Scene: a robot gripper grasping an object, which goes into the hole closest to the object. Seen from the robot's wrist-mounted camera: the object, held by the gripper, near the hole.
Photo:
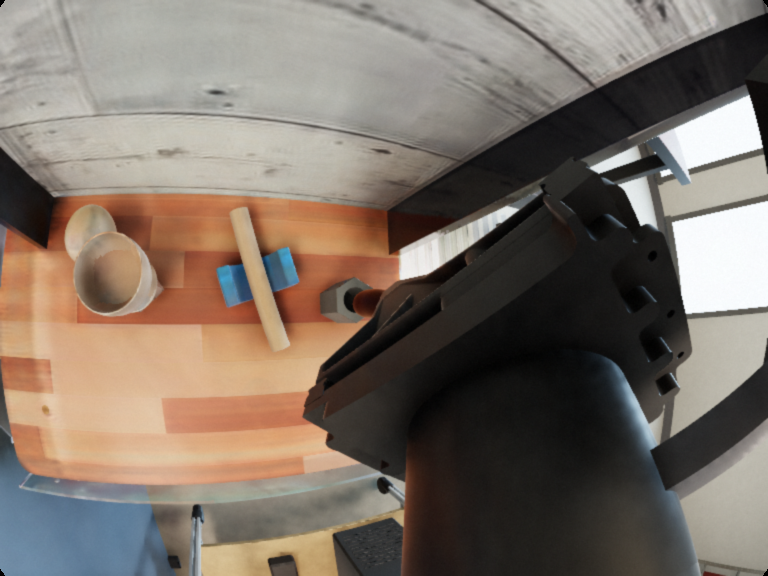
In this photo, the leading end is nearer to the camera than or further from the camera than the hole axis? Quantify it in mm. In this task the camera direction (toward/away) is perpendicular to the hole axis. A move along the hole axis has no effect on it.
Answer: 4.9 mm nearer
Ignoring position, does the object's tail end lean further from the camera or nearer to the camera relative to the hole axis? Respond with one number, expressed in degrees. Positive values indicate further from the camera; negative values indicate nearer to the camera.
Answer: -2.1
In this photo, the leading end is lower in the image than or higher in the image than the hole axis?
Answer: lower
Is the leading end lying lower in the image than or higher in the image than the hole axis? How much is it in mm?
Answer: 3.9 mm lower
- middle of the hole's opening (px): [355, 299]
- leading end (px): [364, 304]
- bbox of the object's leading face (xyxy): [352, 291, 375, 316]
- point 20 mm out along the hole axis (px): [366, 298]
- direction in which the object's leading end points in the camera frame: [-0.43, 0.06, 0.90]
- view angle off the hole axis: 22.5°
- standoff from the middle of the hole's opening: 25.6 mm
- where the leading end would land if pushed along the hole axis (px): [350, 305]
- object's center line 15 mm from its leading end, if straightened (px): [373, 302]
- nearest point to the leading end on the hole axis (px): [369, 297]
